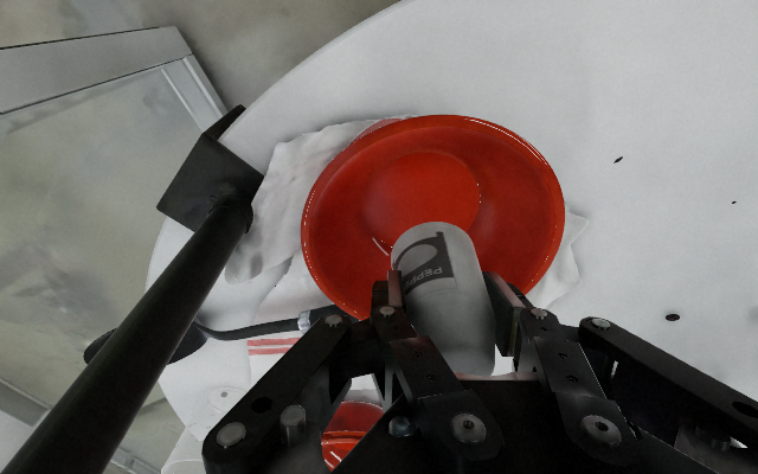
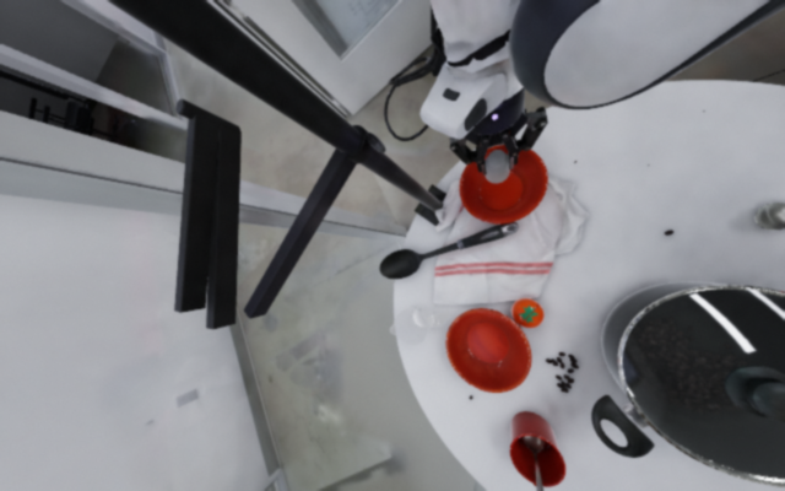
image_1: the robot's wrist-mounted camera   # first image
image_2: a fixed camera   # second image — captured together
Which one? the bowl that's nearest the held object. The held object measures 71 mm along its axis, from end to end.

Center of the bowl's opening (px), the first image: [430, 247]
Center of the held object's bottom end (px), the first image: [432, 257]
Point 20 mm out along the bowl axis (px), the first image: [434, 267]
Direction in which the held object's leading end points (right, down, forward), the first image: [0.00, -0.55, 0.84]
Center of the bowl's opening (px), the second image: [500, 183]
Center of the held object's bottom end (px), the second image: [497, 172]
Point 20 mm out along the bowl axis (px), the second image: [500, 181]
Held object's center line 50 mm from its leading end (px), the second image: [496, 162]
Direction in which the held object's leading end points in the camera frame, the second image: [0.42, 0.05, 0.91]
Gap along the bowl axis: 30.2 mm
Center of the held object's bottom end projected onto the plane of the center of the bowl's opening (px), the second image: [497, 176]
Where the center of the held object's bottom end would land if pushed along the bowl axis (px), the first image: [426, 226]

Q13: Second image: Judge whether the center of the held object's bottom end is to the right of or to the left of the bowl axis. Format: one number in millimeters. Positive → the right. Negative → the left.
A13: -4.9

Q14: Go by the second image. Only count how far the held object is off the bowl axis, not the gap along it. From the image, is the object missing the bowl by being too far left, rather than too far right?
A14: Yes

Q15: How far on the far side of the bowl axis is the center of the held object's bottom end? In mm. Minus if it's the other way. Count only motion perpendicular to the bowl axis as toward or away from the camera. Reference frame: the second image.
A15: 15.4

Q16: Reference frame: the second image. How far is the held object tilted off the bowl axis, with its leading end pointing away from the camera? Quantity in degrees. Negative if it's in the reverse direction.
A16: -1

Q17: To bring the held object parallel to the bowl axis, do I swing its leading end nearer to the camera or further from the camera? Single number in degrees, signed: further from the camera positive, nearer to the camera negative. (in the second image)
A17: 1

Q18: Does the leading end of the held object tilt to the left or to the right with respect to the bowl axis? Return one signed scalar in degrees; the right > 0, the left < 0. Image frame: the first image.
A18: -1
